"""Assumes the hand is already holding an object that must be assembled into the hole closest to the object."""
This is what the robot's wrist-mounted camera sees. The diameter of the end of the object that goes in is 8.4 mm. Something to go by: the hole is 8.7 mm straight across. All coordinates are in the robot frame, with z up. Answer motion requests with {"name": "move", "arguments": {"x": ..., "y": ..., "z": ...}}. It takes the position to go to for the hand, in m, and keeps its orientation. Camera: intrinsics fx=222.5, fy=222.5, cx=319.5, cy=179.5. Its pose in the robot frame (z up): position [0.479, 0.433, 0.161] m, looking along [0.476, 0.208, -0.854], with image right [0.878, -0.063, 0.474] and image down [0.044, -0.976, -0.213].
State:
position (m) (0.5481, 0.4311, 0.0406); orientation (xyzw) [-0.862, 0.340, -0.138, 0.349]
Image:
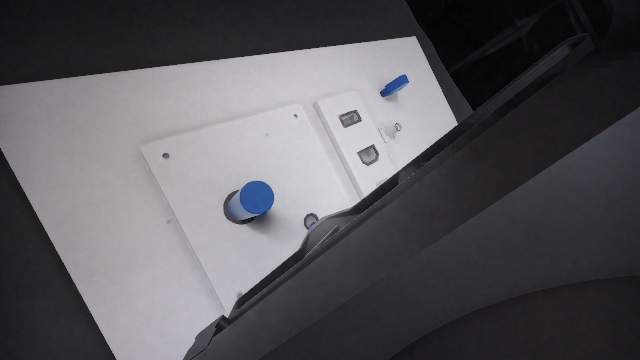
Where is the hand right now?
(0.5481, 0.4311, 0.0406)
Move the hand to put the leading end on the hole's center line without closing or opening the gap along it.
{"name": "move", "arguments": {"x": 0.5486, "y": 0.4352, "z": 0.0406}}
